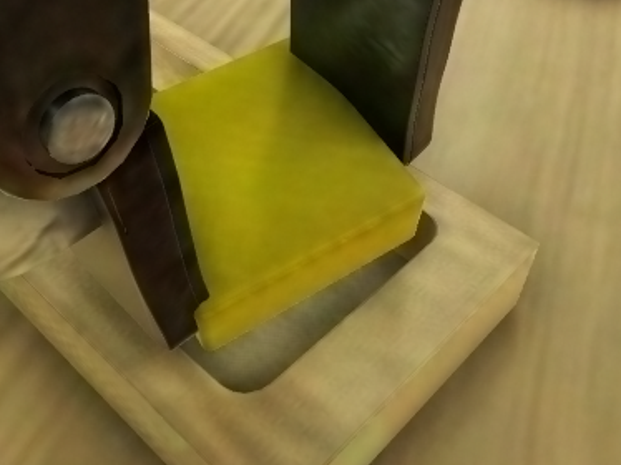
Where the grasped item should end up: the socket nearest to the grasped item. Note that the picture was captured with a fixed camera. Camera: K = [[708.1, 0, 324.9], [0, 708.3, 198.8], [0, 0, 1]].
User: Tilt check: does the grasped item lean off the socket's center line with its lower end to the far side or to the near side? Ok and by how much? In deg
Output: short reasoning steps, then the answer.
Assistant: If it were straight, the grasped item would be seen about 45° from end-on
It's seen about 33° from end-on
Its top leans 45 - 33 = 12° to the near side, so its lower end points to the far side
Answer: 12 degrees to the far side

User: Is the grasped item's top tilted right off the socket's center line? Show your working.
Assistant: Lower end at (255, 203)
10 mm back along its center line: (252, 160)
If it were straight, that would be at (254, 147)
The difference has a component of 2.3 px left
At about 8.0 px/mm, that's 2.3 / 8.0 = 0.3 mm
Its top leans asin(0.3 / 10) = 2° that way, so its lower end points right
Answer: No

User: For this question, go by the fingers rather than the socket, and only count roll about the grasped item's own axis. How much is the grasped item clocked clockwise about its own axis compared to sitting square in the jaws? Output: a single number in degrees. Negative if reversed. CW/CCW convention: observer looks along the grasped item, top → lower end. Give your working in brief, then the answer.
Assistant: Across its lower end, its midline runs from (149, 257) to (350, 155)
Square in the fingers, that would run from (162, 274) to (337, 142)
So it's rolled about 11° clockwise
Answer: 11

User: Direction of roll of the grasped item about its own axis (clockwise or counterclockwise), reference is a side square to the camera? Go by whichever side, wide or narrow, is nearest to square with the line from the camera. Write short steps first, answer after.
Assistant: Across its lower end, its midline runs from (149, 257) to (350, 155)
Square to the camera, that would run from (137, 212) to (369, 195)
So it's rolled about 26° counterclockwise
Answer: Counterclockwise

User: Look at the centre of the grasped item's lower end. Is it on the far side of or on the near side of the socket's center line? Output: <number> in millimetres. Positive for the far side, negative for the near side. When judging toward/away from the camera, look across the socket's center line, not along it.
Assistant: -0.2

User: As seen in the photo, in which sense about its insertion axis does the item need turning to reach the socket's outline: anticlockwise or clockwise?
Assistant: anticlockwise

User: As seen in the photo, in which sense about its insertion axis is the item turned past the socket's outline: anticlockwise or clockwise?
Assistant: clockwise
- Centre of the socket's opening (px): (253, 226)
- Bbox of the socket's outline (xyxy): [49, 106, 447, 406]
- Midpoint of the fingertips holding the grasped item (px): (256, 199)
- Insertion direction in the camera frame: [-0.05, 0.71, 0.70]
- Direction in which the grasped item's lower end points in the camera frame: [-0.04, 0.55, 0.83]
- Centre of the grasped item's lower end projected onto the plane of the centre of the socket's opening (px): (256, 227)
